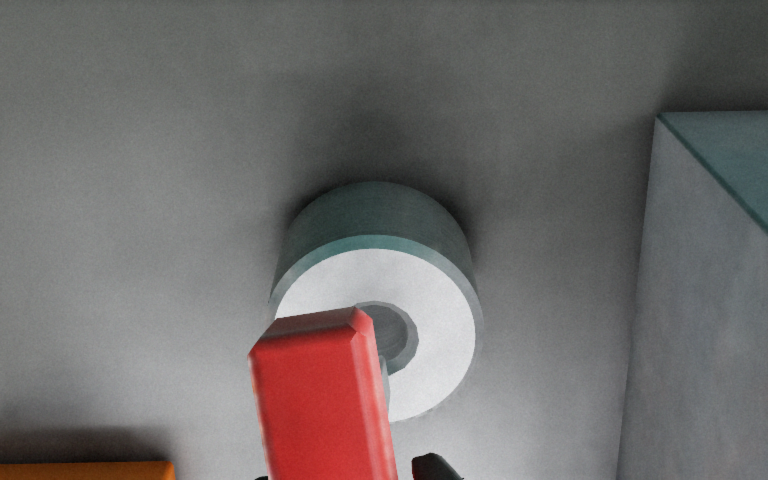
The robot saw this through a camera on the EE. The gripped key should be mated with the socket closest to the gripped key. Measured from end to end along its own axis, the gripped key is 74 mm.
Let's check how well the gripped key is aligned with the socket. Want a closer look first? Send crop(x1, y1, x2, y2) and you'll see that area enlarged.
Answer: crop(190, 200, 470, 480)
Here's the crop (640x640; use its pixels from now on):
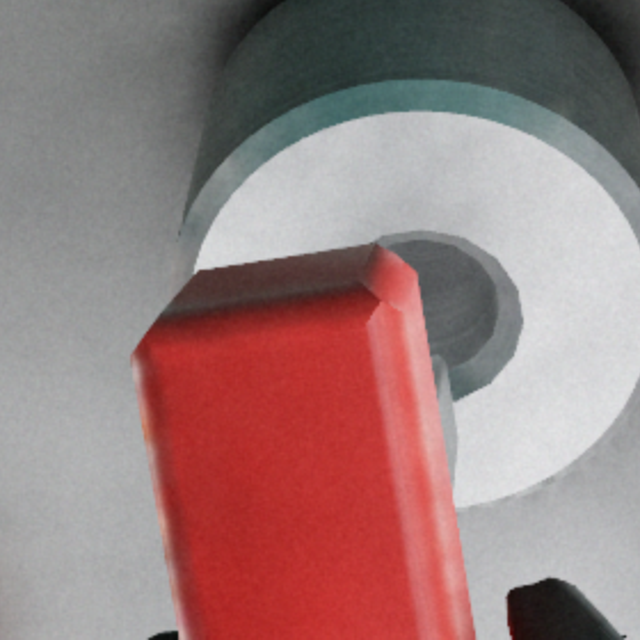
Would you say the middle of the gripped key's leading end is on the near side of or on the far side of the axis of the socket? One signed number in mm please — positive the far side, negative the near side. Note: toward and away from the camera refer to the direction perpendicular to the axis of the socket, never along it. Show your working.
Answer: Leading end at (406, 405), socket at (420, 319)
Gap along the axis ≈ 5.4 mm
Pushed straight in, it lands at (406, 371)
Its miss has a component of 51.4 px to the far side
Scale that way ≈ 9.83 px/mm
Offset = 51.4 / 9.83 = 5.2 mm
Answer: 5.2
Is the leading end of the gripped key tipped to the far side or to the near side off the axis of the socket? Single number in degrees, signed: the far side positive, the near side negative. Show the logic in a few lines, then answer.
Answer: If it were straight, the gripped key would be seen about 33° from end-on
It's seen about 14° from end-on
Its back end leans 33 - 14 = 19° to the near side, so its leading end points to the far side
Answer: 19
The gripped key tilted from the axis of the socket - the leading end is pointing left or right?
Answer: right
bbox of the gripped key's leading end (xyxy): [352, 352, 459, 457]
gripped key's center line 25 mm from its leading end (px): (389, 485)
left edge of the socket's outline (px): (325, 318)
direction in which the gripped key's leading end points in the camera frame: [0.03, -0.08, 1.00]
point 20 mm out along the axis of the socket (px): (419, 453)
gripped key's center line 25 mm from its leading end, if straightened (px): (402, 592)
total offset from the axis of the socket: 5.4 mm
